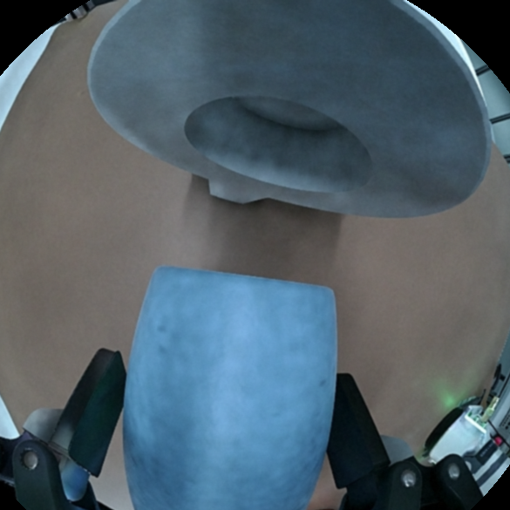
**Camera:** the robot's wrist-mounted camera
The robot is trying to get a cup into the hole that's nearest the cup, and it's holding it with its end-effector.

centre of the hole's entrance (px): [276, 156]
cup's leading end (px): [245, 276]
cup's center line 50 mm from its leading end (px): [226, 418]
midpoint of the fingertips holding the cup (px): [228, 373]
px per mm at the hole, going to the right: 2.7
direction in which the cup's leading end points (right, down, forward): [0.13, -0.99, -0.01]
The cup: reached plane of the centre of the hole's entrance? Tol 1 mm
no
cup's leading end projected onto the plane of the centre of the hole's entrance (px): [281, 141]
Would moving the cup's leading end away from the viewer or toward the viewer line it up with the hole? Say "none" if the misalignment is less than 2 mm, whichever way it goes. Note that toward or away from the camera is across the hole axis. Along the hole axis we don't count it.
away
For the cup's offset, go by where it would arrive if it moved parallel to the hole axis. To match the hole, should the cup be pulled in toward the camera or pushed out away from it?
Pushed out
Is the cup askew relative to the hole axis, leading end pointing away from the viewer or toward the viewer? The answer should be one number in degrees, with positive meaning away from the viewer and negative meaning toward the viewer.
7.8
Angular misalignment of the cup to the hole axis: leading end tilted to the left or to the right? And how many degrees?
left, 7.4 deg
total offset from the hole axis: 14 mm
